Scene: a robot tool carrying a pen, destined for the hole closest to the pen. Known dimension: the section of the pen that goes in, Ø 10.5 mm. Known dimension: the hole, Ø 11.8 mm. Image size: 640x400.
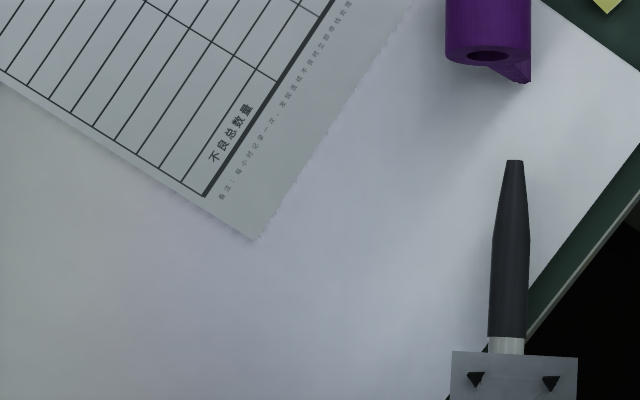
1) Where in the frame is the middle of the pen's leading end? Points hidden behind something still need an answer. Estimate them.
(515, 159)
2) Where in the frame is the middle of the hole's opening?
(487, 56)
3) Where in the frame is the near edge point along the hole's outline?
(487, 50)
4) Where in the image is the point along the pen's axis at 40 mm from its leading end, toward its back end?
(508, 304)
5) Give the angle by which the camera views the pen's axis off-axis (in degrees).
82 degrees
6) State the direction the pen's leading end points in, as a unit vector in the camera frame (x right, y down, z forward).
[0.06, -0.99, 0.11]
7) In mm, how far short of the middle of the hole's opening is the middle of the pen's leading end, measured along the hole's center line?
30.2 mm
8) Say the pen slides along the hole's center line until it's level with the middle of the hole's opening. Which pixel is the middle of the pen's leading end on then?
(515, 53)
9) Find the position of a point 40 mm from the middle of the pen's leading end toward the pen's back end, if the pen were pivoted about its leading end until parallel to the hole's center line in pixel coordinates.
(513, 304)
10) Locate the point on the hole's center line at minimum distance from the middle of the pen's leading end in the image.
(486, 161)
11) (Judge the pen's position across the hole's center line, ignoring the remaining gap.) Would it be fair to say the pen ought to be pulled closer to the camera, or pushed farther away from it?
pushed
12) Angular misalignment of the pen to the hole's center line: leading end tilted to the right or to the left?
right
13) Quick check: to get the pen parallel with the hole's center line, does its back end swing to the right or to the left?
right
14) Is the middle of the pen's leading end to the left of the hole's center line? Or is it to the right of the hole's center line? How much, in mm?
right, 7.8 mm
